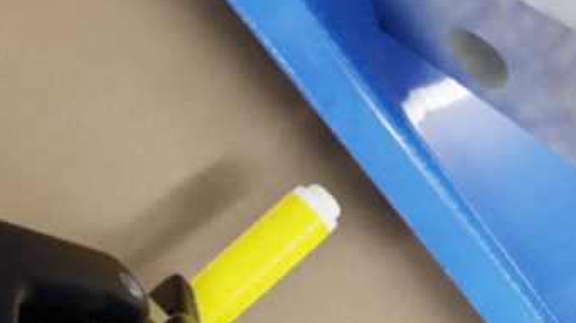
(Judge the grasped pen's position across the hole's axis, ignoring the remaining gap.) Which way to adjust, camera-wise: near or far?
Near.
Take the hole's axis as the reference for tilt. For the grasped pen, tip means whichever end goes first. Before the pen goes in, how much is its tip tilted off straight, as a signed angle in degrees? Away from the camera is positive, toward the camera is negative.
+7°
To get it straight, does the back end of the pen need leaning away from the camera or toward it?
Away from the camera
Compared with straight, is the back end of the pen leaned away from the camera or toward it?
Toward the camera
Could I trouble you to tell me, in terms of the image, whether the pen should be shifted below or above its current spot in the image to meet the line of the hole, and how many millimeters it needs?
Above, 2.1 mm
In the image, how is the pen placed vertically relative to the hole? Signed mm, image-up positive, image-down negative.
-2.1 mm
